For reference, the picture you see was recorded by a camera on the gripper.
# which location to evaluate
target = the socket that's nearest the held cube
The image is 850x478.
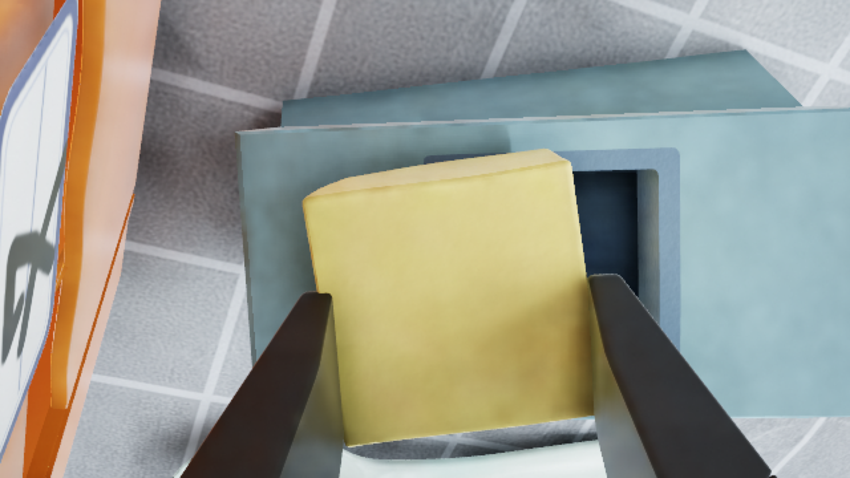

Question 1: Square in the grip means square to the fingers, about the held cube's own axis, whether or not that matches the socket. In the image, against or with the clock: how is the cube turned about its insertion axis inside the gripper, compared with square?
against the clock
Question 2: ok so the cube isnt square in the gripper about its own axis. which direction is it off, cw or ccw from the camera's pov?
ccw
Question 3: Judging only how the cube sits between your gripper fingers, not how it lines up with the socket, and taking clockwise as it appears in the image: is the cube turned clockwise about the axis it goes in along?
No
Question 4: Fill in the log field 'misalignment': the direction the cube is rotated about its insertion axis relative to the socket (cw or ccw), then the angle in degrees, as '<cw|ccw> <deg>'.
ccw 6
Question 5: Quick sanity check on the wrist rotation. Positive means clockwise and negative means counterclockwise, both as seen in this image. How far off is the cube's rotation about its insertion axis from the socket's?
-6°
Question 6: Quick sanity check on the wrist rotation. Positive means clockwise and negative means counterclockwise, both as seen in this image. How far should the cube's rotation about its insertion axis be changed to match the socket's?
6°
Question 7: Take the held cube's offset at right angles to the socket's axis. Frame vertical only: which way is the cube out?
Toward the top
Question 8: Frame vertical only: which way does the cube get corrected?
Toward the bottom
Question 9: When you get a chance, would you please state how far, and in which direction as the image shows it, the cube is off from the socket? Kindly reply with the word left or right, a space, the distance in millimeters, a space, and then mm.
left 16 mm
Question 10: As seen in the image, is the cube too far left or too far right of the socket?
Too far left
